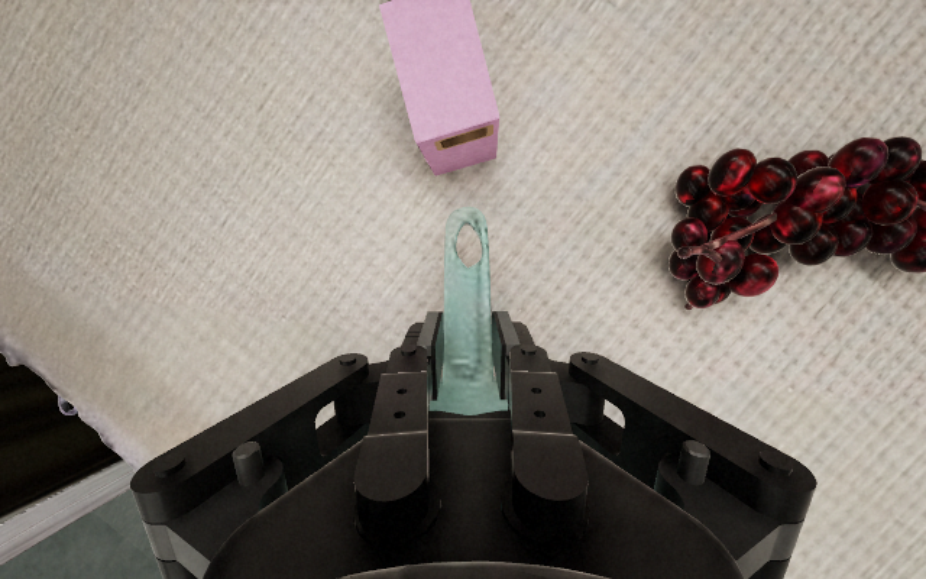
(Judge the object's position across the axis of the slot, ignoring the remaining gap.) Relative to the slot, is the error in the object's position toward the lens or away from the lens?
Toward the lens
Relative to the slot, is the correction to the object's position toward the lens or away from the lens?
Away from the lens
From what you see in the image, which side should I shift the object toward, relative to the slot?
The right
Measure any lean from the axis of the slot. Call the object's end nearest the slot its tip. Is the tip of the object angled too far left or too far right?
Too far right
